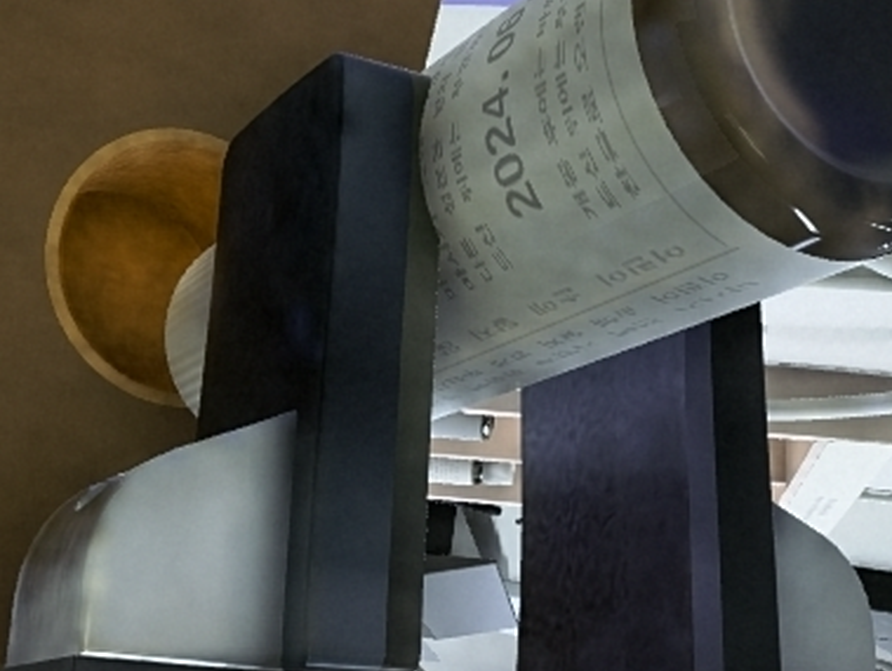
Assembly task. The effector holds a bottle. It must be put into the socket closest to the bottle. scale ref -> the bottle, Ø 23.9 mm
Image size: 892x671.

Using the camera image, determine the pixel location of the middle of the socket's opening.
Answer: (185, 264)
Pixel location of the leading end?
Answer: (267, 343)
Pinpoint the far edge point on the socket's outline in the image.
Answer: (288, 220)
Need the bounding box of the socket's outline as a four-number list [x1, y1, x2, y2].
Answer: [58, 140, 301, 394]
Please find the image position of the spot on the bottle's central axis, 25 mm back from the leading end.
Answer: (392, 276)
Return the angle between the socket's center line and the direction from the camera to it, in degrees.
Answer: 27
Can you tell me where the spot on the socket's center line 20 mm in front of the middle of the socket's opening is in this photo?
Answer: (279, 214)
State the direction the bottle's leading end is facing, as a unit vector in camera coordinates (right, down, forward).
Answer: [-0.52, 0.33, 0.79]
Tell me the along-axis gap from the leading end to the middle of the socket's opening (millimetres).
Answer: 4
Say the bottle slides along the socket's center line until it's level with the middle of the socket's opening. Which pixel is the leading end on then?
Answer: (248, 350)
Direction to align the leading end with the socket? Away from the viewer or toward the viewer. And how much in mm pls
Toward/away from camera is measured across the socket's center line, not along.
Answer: 2 mm toward
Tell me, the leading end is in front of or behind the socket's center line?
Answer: Behind
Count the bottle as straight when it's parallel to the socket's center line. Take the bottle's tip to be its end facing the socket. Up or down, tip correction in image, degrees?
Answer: Up 3°
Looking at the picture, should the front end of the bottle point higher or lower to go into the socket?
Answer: higher
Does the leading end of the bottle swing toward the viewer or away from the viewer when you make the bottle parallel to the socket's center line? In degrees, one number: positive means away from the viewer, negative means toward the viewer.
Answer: -1
